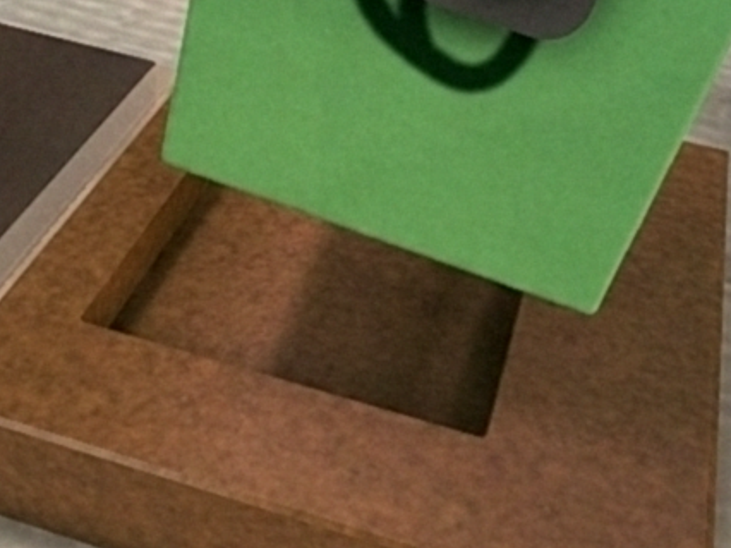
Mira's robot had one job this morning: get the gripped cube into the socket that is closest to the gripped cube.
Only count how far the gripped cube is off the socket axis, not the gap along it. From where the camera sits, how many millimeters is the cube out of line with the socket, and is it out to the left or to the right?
10 mm, to the right

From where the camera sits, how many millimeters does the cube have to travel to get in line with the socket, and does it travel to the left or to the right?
10 mm, to the left

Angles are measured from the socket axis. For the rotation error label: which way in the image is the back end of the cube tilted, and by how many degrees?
Right, 7°

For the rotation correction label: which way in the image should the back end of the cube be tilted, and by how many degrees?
Left, 7°

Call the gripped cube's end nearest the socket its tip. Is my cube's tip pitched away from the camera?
No.

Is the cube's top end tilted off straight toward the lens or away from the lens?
Away from the lens, 6 degrees.

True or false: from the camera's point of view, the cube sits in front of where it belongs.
True

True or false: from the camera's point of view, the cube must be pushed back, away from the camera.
True

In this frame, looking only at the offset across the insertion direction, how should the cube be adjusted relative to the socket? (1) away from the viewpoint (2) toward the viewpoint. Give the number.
1
